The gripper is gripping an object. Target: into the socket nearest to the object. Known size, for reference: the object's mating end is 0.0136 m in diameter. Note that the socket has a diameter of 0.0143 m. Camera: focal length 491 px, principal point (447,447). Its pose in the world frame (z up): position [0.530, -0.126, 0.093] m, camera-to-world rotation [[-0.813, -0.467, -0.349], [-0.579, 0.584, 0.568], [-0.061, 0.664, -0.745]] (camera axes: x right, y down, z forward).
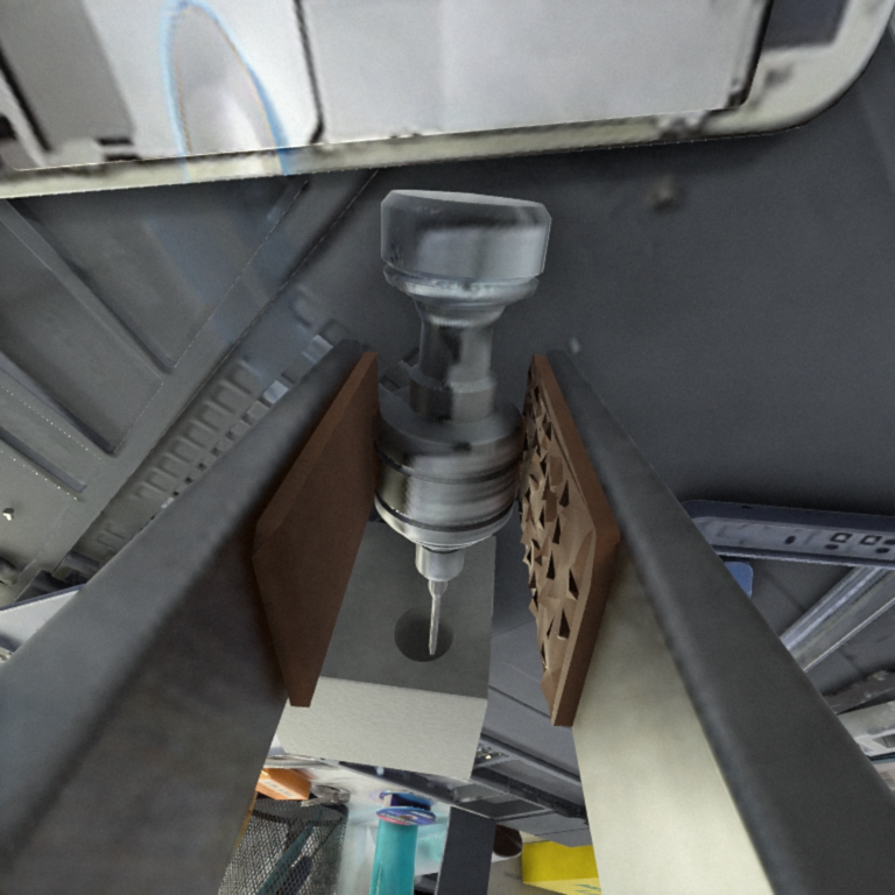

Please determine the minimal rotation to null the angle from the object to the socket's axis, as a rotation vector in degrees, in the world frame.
[-10, -6, 1]
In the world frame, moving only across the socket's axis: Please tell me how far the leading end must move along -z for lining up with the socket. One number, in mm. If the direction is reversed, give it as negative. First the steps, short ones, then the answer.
Move right ≈ -2.0 mm, along [-0.84, -0.55, -0.06]
Move to the far side ≈ 6.8 mm, along [0.05, 0.04, -1.00]
z: -2.0 × -0.06 + 6.8 × -1.0 = -6.7 mm
=> 6.7
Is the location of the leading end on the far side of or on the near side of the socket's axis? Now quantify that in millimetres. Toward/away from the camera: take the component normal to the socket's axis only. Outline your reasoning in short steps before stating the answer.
Leading end at (432,653), socket at (424,632)
Gap along the axis ≈ 3.3 mm
Pushed straight in, it lands at (431,660)
Its miss has a component of 27.9 px to the near side
Scale that way ≈ 4.12 px/mm
Offset = 27.9 / 4.12 = 6.8 mm
=> Near side, 6.8 mm
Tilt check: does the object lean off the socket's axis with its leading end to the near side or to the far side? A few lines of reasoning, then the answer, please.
Leading end at (432,653)
50 mm back along its center line: (447,467)
If it were straight, that would be at (438,506)
The difference has a component of 44.2 px to the far side
At about 4.37 px/mm, that's 44.2 / 4.37 = 10.1 mm
Its rear end leans asin(10.1 / 50) = 12° that way, so its leading end points to the near side
=> Near side
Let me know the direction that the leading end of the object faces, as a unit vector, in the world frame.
[-0.52, 0.83, 0.20]
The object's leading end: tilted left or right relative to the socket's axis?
Left
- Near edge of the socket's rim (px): (423,662)
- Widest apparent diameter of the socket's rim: 60 px
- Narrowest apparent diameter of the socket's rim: 56 px
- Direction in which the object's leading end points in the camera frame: [-0.07, 0.86, 0.50]
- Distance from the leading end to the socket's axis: 7.0 mm
